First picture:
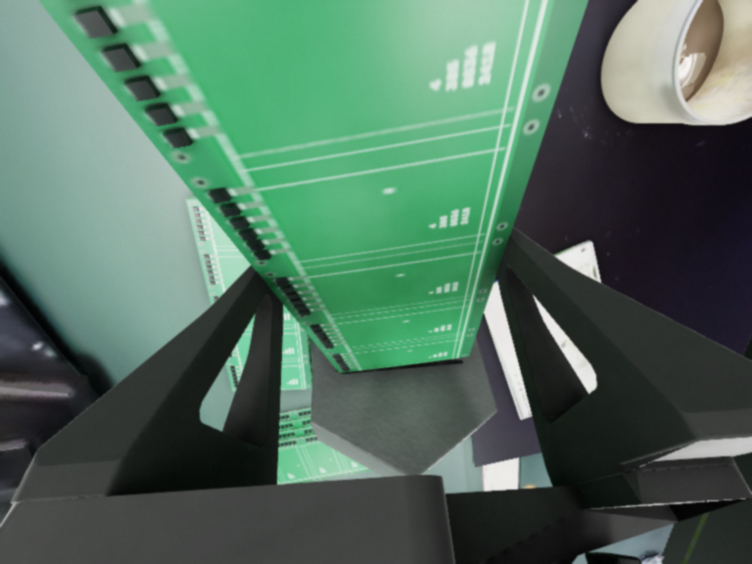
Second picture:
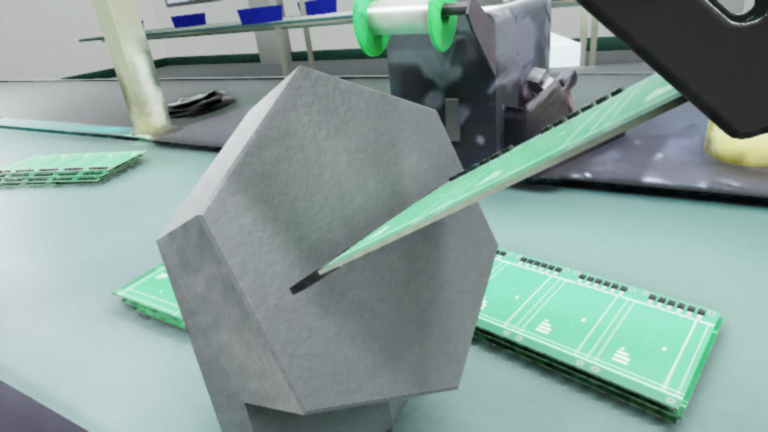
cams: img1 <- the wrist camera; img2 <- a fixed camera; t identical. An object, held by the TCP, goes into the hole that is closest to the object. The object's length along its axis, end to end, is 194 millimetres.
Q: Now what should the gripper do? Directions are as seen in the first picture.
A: Swing the object's tail end 7.8° to the right and 8.7° further from the camera, pivoting on its leading end. Move the object 2 mm to the left and 3 mm further from the camera. Then slide it straight in.
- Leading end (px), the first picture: (403, 364)
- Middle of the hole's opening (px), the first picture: (399, 364)
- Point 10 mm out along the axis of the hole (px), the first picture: (401, 358)
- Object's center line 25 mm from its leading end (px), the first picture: (400, 350)
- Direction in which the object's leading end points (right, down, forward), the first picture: [0.13, 0.52, 0.84]
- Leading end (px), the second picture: (394, 219)
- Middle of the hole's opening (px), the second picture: (383, 233)
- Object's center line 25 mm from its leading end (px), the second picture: (452, 190)
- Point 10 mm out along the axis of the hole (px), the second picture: (401, 228)
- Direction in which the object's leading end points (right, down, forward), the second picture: [-0.68, 0.36, 0.64]
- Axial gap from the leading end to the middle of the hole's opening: 10 mm
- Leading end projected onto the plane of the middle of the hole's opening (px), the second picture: (377, 224)
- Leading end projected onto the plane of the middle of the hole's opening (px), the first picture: (401, 370)

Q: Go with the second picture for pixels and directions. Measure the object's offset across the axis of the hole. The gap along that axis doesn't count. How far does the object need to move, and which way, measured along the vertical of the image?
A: 3 mm toward the bottom

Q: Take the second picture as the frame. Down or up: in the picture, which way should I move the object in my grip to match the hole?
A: down
